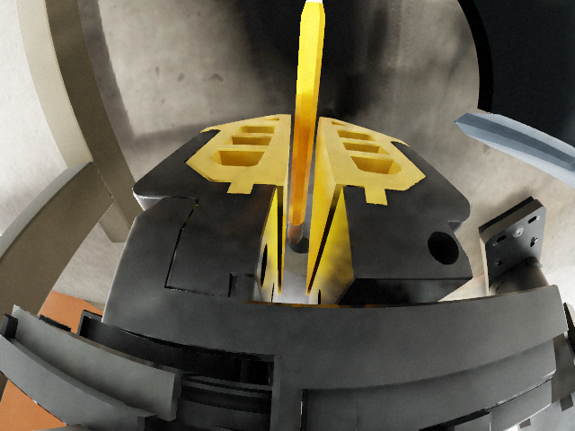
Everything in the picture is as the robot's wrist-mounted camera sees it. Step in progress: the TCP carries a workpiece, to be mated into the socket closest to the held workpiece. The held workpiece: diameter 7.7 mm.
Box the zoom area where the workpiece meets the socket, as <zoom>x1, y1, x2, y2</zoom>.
<zoom>230, 180, 330, 280</zoom>
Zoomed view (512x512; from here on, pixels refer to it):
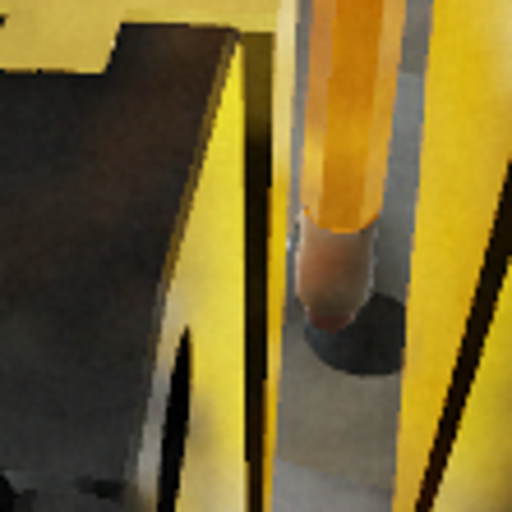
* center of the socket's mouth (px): [363, 332]
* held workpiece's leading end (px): [330, 313]
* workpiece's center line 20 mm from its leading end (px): [343, 173]
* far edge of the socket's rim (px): [370, 290]
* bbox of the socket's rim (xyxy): [303, 289, 422, 377]
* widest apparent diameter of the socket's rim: 120 px
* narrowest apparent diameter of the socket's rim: 85 px
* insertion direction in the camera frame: [-0.10, 0.76, 0.64]
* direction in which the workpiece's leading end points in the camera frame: [-0.04, 0.74, 0.68]
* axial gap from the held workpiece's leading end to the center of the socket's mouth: 0.2 mm
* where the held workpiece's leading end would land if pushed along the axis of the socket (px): [330, 315]
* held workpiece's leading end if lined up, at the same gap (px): [363, 330]

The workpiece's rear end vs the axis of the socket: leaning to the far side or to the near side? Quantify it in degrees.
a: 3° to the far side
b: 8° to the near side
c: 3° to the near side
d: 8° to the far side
c

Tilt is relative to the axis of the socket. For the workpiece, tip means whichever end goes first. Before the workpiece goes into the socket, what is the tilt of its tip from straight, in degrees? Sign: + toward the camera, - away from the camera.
-3°

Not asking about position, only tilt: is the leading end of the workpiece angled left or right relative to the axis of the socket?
right

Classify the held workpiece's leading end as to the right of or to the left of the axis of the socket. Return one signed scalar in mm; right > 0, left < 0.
-3.7

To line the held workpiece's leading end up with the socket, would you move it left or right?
right

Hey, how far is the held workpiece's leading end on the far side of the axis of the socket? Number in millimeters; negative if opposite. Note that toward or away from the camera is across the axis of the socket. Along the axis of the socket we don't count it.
1.5

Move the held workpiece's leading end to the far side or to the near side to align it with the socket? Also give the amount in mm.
near side, 1.5 mm
